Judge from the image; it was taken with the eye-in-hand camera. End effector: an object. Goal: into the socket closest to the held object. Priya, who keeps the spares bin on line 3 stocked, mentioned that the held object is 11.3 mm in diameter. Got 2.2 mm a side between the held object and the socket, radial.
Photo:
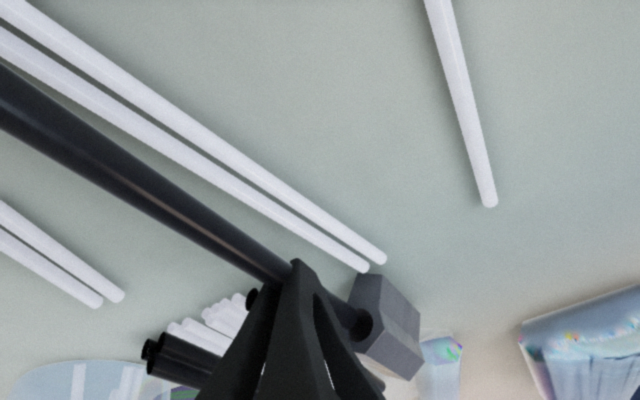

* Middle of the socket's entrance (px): [357, 324]
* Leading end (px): [346, 317]
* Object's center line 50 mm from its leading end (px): [286, 279]
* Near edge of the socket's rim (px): [370, 333]
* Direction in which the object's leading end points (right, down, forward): [0.51, 0.51, 0.69]
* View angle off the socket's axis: 30.7°
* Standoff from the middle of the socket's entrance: 0.12 cm
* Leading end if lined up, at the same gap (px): [356, 324]
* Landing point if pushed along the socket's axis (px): [348, 318]

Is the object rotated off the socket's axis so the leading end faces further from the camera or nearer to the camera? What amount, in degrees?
0.0°

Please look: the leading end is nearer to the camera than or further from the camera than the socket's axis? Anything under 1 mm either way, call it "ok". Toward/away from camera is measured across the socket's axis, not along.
Further
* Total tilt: 1.7°
